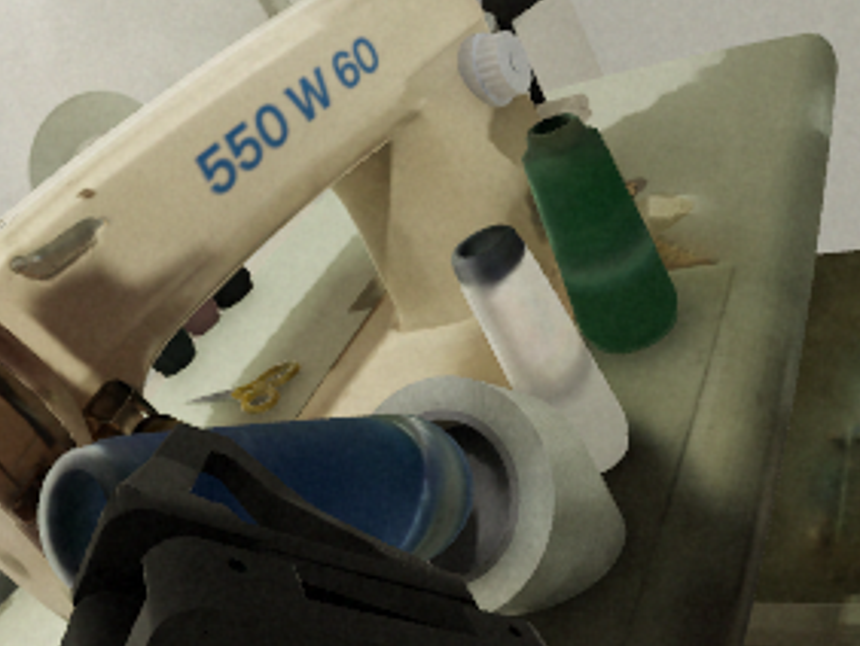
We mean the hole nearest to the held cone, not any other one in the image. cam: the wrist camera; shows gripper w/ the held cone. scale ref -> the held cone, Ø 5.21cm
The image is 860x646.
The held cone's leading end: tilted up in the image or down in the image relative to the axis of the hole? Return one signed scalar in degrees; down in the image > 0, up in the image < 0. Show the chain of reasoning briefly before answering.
Leading end at [415, 488]
50 mm back along its center line: [334, 496]
If it were straight, that would be at [327, 484]
The difference has a component of 11.5 px down in the image
At about 3.3 px/mm, that's 11.5 / 3.3 = 3.5 mm
Its rear end leans asin(3.5 / 50) = 4° that way, so its leading end points up in the image
Answer: -4
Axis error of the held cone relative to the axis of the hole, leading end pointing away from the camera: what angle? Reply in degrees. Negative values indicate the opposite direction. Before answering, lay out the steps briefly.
If it were straight, the held cone would be seen about 32° from end-on
It's seen about 30° from end-on
Its rear end leans 32 - 30 = 2° towards the camera, so its leading end points away from the camera
Answer: +2
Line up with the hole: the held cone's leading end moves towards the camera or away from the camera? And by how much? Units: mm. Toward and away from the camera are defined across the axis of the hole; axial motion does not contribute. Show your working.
Leading end at [415, 488], hole at [438, 499]
Gap along the axis ≈ 4.8 mm
Pushed straight in, it lands at [422, 488]
Its miss has a component of 16.7 px away from the camera
Scale that way ≈ 2.39 px/mm
Offset = 16.7 / 2.39 = 7.0 mm
Answer: towards, 7.0 mm
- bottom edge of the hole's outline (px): [436, 579]
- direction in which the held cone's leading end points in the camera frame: [0.37, -0.05, 0.93]
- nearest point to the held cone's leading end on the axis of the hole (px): [431, 498]
